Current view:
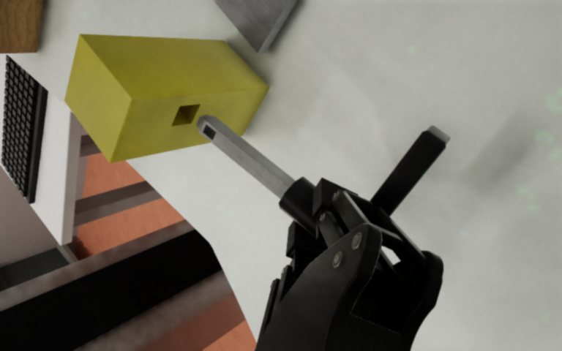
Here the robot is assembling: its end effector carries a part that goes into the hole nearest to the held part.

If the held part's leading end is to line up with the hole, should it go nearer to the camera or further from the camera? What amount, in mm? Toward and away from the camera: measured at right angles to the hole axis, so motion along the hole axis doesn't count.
further, 8.8 mm

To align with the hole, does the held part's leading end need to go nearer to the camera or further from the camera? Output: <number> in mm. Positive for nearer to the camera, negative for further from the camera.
-8.8

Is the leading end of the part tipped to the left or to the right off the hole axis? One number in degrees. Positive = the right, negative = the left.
-9.3

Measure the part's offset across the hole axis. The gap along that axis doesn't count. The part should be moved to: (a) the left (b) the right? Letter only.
a

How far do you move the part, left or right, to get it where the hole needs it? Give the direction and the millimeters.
4.3 mm left

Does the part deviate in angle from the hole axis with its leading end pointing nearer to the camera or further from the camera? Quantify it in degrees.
nearer, 3.8 deg

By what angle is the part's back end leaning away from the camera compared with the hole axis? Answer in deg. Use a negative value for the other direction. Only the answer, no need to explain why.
3.8
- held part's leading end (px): (200, 119)
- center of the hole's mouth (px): (185, 115)
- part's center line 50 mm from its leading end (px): (278, 182)
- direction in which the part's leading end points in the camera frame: [-0.76, -0.61, 0.24]
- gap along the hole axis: 12.9 mm
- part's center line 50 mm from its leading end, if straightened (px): (264, 193)
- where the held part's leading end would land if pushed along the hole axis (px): (185, 102)
